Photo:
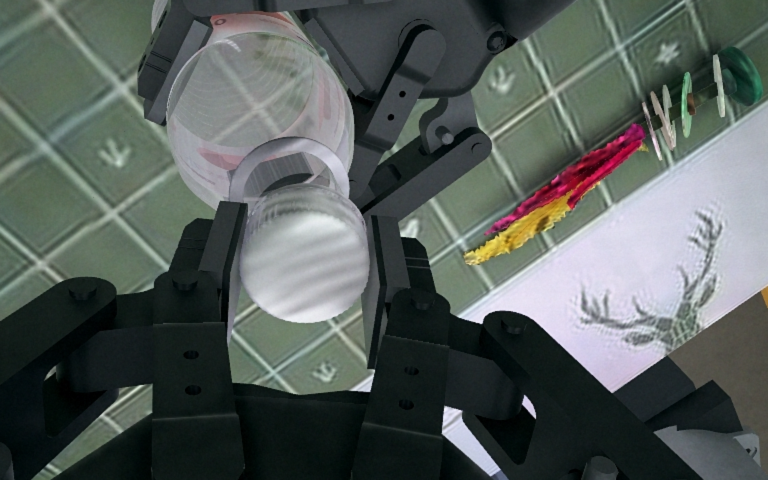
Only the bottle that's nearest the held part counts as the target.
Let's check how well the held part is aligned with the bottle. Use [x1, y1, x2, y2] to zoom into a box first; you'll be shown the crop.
[160, 100, 400, 340]
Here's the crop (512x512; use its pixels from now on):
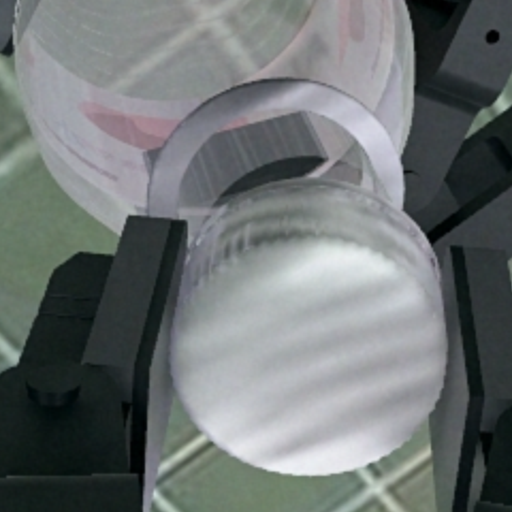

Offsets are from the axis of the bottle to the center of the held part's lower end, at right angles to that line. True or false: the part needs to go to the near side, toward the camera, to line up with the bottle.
True

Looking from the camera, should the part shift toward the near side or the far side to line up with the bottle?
Near side

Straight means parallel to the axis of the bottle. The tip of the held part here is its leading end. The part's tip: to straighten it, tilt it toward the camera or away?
Toward, by 4.4°.

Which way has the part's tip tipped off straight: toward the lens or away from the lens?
Away from the lens, by 4.4°.

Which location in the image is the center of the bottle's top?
[278, 203]

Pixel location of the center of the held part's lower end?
[311, 296]

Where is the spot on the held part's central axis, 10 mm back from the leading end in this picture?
[310, 338]

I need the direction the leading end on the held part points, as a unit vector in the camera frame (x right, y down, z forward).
[-0.07, -0.48, 0.87]

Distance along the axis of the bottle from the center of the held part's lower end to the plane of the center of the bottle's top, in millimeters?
19.8 mm
